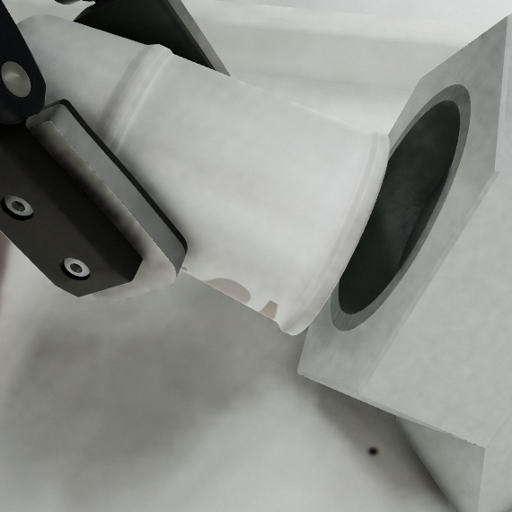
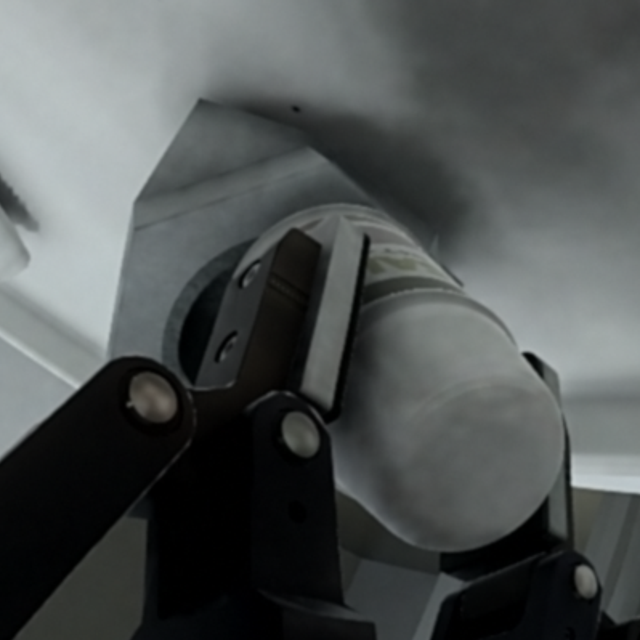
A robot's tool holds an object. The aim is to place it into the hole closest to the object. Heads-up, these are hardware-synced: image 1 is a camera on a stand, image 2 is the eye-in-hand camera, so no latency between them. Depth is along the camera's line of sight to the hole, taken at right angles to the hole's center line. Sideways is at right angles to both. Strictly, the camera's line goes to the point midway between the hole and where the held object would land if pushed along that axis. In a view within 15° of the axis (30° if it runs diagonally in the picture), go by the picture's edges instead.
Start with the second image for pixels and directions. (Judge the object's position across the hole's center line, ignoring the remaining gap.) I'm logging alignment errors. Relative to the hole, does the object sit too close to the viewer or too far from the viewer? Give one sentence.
It sits too close to the viewer.
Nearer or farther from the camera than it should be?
nearer
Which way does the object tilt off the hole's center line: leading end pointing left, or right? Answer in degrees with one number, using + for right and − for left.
-3
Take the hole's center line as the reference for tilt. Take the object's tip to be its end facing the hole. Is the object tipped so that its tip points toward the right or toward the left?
Its tip points toward the left.
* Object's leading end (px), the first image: (338,234)
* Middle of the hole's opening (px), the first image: (394,205)
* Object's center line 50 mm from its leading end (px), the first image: (109,126)
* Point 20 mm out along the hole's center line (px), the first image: (304,160)
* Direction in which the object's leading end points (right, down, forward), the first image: [0.88, 0.42, 0.20]
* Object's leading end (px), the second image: (333,311)
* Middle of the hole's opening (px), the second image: (285,352)
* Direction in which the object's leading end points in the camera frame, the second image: [-0.27, -0.14, 0.95]
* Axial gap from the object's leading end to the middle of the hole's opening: 5.4 mm
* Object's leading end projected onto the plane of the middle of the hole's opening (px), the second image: (327,303)
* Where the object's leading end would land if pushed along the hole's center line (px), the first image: (361,245)
